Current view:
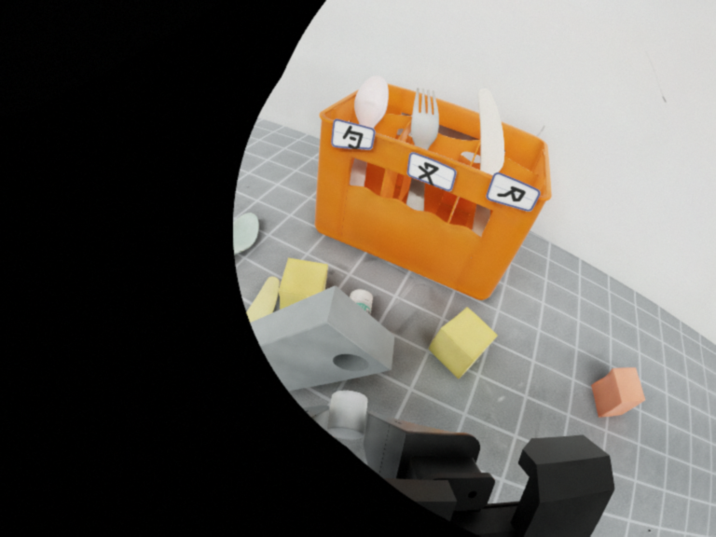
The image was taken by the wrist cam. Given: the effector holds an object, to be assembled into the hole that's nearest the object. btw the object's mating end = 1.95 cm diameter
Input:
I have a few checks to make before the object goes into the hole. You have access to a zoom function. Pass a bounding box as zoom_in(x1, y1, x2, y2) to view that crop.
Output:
zoom_in(290, 340, 420, 470)
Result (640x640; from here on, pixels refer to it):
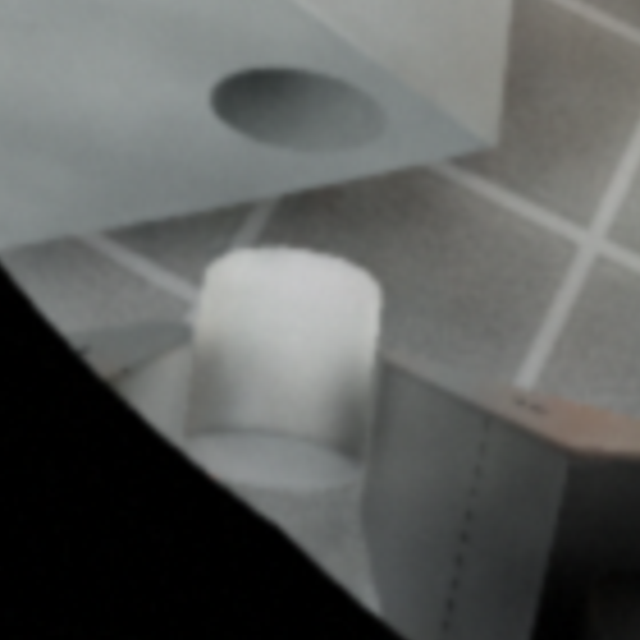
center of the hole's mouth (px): [298, 111]
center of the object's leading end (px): [293, 285]
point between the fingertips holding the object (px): [290, 369]
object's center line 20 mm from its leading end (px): [269, 452]
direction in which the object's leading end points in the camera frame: [0.11, -0.69, 0.72]
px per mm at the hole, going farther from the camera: 3.9
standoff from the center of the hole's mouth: 0.0216 m
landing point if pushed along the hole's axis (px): [321, 115]
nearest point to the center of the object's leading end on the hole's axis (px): [269, 281]

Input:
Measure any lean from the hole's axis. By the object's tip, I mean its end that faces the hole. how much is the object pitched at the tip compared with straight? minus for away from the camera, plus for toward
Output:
-4°

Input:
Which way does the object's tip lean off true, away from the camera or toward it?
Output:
Away

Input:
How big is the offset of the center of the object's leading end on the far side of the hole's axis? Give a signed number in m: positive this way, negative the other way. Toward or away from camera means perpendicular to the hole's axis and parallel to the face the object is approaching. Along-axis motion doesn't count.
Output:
0.0000
